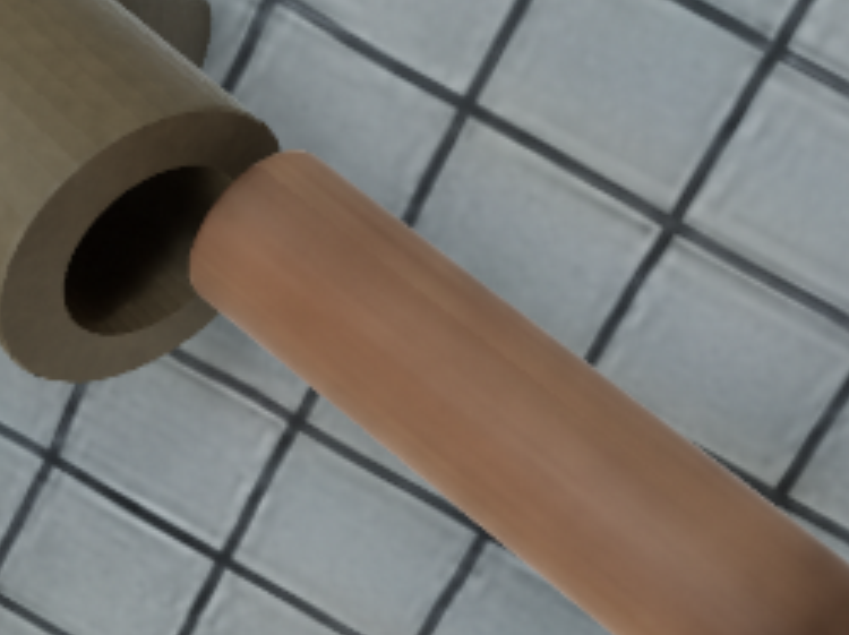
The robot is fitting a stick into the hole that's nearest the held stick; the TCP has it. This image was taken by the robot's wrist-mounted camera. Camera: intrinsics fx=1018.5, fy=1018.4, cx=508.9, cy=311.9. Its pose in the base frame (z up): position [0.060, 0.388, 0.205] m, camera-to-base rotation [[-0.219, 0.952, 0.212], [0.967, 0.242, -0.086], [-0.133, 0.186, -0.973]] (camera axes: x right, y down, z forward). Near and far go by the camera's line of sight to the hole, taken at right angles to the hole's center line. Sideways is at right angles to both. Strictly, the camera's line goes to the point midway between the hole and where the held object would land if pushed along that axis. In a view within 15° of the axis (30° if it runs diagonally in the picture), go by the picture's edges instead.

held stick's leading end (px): (250, 218)
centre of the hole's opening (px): (158, 253)
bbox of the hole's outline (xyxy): [63, 165, 241, 334]
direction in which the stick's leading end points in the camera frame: [-0.78, -0.60, 0.19]
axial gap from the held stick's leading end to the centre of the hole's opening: 4.4 mm
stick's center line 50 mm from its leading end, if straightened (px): (499, 436)
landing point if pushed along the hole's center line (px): (231, 202)
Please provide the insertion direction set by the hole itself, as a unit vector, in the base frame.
[-0.34, -0.88, -0.33]
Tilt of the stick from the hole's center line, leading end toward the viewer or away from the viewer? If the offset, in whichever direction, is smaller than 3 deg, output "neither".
toward
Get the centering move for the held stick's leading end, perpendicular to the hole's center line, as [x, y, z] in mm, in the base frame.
[8.3, -6.2, 8.0]
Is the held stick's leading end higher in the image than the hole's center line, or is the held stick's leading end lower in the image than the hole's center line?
higher
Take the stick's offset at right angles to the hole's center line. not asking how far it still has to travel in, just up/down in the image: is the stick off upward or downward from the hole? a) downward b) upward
b
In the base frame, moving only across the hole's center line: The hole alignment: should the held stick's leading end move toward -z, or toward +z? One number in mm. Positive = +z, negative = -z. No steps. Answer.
8.0
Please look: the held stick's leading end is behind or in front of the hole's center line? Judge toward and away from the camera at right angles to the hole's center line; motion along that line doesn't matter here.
behind
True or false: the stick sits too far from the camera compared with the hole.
True
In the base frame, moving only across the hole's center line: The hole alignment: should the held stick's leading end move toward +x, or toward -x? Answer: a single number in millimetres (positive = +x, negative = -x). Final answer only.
8.3
